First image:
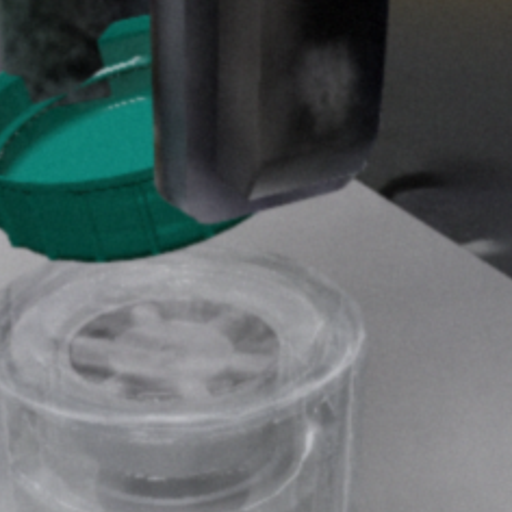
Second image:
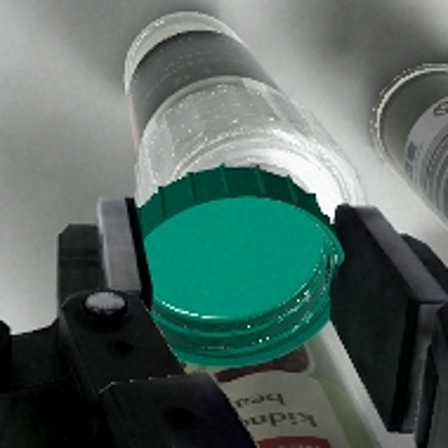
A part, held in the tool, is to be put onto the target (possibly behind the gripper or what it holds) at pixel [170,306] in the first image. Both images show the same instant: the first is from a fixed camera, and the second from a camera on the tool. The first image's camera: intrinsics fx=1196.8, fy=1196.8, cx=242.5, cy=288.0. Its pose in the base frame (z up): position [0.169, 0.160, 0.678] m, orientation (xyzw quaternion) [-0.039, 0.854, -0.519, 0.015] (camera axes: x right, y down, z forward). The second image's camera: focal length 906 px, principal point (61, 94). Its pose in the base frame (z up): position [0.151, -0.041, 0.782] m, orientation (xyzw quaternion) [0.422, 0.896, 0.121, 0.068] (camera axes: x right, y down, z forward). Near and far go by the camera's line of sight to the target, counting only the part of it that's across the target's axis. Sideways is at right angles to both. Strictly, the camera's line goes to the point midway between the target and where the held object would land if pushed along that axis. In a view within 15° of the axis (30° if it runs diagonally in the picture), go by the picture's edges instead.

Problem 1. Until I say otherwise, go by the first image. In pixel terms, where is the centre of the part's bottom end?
(152, 174)
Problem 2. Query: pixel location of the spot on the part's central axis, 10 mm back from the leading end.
(130, 101)
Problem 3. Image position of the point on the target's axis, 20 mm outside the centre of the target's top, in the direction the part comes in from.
(167, 146)
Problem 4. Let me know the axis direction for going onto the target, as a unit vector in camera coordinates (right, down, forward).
[-0.01, 0.89, 0.46]
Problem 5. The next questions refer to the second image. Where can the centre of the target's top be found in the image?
(257, 231)
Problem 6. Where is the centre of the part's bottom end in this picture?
(224, 244)
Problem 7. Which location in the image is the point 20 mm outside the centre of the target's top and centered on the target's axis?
(278, 277)
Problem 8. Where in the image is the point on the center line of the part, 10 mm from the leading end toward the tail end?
(232, 281)
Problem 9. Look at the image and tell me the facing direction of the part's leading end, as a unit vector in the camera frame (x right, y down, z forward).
[0.02, -0.52, 0.86]
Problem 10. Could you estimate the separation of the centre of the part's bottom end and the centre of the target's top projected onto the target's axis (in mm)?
13.0 mm
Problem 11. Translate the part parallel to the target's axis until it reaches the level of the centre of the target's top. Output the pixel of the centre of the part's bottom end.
(214, 216)
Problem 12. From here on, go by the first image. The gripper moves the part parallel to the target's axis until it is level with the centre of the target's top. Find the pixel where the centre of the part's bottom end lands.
(154, 271)
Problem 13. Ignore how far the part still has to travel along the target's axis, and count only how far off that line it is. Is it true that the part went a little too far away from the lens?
Yes
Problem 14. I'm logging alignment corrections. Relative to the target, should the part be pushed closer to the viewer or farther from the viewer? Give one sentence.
It should be pushed closer to the viewer.
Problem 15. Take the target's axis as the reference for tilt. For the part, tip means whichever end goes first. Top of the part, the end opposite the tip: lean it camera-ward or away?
Away
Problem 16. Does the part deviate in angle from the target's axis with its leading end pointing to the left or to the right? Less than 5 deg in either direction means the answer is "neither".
Right
